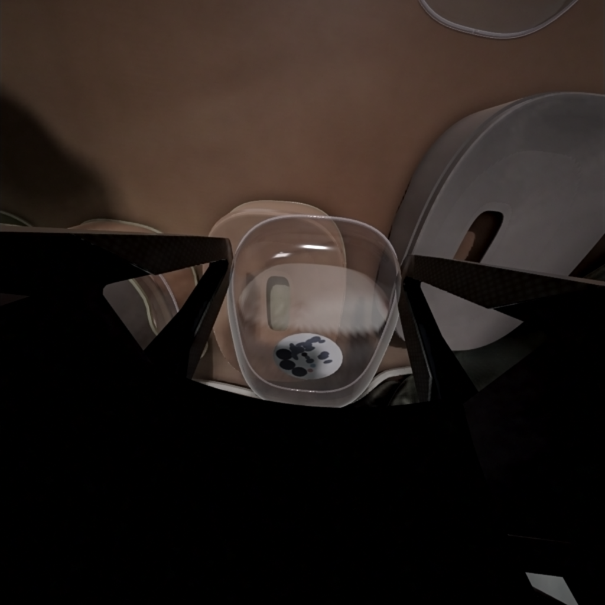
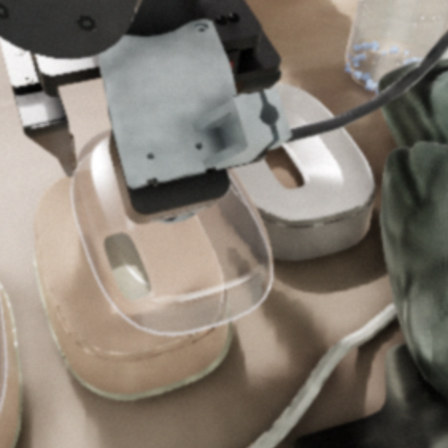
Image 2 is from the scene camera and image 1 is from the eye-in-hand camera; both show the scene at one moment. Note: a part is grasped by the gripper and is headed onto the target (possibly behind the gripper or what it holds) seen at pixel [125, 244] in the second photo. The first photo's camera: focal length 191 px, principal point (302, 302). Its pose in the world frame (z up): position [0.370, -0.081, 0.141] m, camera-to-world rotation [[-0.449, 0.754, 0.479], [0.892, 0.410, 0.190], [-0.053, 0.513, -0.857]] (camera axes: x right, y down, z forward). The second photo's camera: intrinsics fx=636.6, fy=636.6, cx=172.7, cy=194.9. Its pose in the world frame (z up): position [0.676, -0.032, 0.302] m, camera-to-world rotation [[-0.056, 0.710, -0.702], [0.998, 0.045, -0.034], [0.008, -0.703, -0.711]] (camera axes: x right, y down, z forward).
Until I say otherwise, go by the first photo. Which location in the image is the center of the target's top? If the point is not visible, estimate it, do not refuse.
(274, 319)

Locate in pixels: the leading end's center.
(308, 330)

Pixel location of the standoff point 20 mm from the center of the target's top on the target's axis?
(267, 338)

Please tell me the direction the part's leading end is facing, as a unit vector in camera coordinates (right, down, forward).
[0.07, -0.57, 0.82]

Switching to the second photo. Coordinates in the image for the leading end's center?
(167, 221)

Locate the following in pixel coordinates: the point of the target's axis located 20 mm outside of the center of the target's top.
(123, 220)

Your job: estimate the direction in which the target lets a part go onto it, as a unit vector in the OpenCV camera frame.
[-0.01, 0.70, 0.71]

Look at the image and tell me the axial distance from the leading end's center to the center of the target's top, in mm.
10

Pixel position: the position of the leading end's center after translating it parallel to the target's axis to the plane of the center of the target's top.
(167, 233)

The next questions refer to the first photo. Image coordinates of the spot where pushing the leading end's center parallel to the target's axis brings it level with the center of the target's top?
(309, 321)

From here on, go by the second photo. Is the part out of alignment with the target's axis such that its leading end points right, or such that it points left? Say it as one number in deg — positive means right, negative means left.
-1

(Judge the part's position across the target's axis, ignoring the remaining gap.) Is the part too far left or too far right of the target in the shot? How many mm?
Right, 23 mm

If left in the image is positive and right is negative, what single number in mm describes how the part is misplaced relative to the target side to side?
-23 mm

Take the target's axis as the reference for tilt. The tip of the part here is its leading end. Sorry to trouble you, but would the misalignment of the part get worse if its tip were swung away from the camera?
Yes

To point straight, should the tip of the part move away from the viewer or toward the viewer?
toward

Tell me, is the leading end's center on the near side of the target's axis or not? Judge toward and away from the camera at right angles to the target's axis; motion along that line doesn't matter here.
no

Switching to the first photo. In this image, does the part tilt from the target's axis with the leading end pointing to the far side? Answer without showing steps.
no
